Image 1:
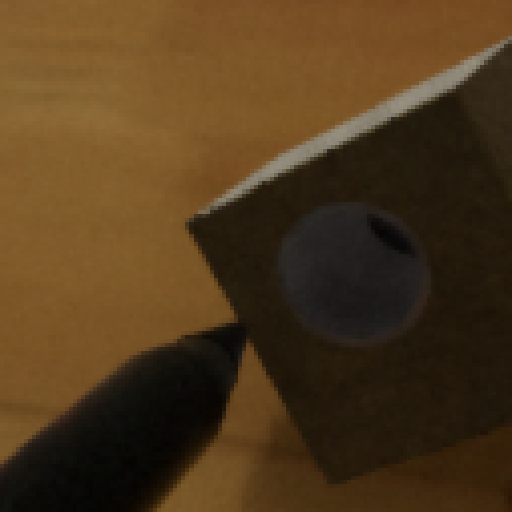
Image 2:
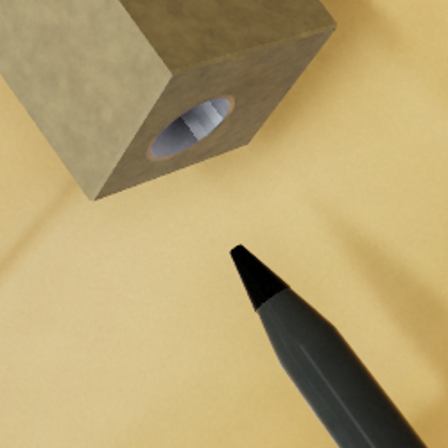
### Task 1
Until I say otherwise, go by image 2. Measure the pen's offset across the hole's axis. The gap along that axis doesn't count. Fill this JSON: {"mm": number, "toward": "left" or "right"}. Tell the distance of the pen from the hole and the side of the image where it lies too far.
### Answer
{"mm": 5, "toward": "left"}
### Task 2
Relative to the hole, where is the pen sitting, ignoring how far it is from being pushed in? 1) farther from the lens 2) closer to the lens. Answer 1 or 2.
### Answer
1
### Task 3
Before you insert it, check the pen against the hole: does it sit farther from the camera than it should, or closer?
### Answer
Farther
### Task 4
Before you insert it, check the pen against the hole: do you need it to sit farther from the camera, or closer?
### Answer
Closer
